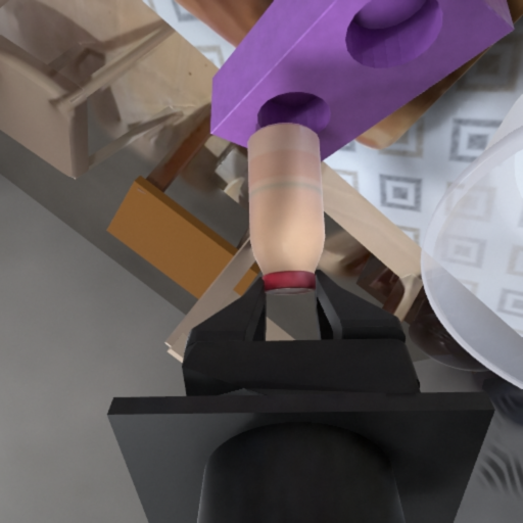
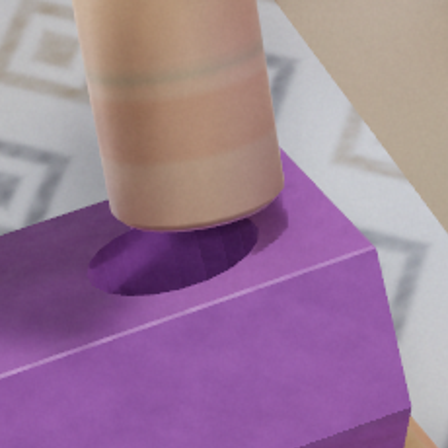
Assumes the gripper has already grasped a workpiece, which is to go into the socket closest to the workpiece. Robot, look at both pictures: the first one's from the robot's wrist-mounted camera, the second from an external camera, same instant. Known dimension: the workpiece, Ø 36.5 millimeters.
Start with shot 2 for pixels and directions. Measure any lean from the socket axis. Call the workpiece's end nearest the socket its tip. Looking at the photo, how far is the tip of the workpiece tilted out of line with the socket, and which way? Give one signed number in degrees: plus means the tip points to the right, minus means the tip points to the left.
-5°
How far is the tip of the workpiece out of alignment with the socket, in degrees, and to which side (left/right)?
5 degrees, left
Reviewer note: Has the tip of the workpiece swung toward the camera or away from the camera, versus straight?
The tip has swung 7° toward the camera.
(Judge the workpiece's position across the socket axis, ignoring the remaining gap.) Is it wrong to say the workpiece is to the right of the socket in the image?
No
